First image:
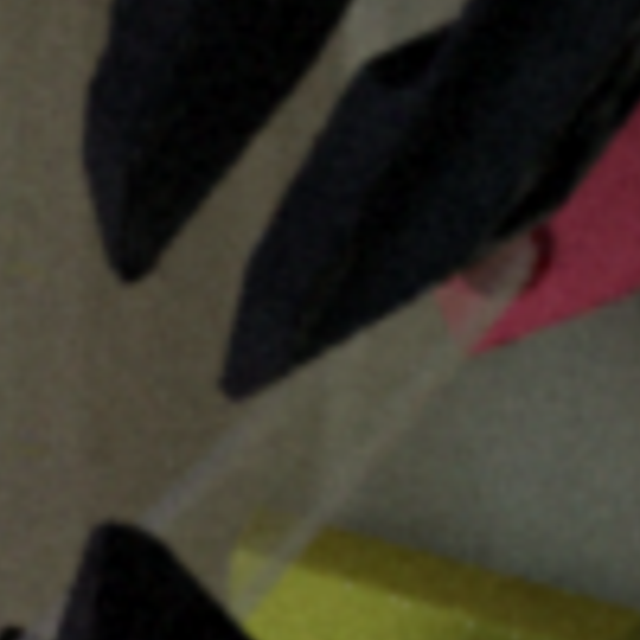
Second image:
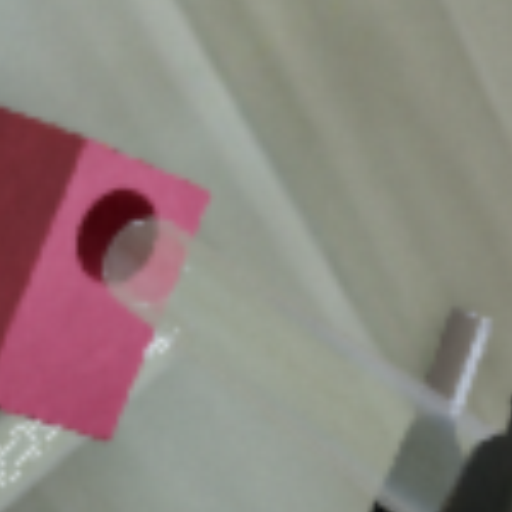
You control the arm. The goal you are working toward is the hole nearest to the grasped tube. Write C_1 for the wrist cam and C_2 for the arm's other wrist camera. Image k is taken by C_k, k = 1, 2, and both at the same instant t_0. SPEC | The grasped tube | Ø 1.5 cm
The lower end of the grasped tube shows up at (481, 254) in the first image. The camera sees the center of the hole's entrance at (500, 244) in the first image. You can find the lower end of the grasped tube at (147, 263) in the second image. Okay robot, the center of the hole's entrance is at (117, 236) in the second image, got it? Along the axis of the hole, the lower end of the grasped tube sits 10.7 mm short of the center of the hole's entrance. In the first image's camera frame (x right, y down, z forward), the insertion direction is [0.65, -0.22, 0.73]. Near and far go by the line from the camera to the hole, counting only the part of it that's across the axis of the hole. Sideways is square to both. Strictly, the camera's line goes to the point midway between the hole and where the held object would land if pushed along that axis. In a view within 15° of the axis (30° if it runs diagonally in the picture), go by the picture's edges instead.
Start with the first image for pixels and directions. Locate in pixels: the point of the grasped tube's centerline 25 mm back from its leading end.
(428, 312)

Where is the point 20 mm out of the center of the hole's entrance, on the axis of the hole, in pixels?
(436, 261)

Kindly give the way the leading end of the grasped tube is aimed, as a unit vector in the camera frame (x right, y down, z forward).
[0.49, -0.42, 0.77]

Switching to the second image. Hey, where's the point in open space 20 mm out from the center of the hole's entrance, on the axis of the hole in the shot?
(191, 268)

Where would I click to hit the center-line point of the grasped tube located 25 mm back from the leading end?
(210, 308)

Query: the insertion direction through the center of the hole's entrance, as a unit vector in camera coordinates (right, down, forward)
[-0.54, -0.18, 0.82]

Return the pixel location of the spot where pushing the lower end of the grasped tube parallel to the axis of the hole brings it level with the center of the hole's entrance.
(108, 246)

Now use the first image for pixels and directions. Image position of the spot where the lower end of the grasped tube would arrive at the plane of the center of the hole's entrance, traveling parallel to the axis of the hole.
(515, 245)

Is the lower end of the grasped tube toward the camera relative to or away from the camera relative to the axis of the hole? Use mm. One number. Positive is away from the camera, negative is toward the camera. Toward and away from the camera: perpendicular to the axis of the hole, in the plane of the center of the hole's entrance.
-2.1

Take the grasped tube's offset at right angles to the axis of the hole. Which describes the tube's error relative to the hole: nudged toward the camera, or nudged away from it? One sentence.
It's nudged toward the camera.

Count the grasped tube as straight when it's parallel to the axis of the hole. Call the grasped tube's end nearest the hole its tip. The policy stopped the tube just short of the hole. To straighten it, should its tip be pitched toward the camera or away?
Its tip should be pitched toward the camera.

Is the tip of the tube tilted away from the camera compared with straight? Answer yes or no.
yes

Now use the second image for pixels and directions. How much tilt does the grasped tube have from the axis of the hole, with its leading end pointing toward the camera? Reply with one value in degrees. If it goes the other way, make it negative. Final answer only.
-14

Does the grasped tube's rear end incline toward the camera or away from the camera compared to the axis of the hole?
toward
